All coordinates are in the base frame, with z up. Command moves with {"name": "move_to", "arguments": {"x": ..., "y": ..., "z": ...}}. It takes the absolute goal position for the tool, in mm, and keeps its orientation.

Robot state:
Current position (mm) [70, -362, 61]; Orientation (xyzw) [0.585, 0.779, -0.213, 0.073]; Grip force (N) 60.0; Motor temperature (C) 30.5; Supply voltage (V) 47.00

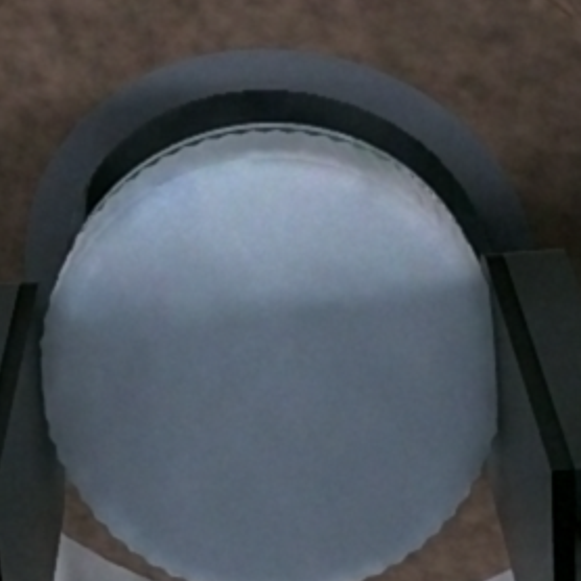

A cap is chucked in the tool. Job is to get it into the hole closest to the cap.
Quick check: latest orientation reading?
[0.585, 0.779, -0.213, 0.073]
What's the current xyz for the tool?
[70, -362, 61]
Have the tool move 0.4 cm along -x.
{"name": "move_to", "arguments": {"x": 66, "y": -362, "z": 61}}
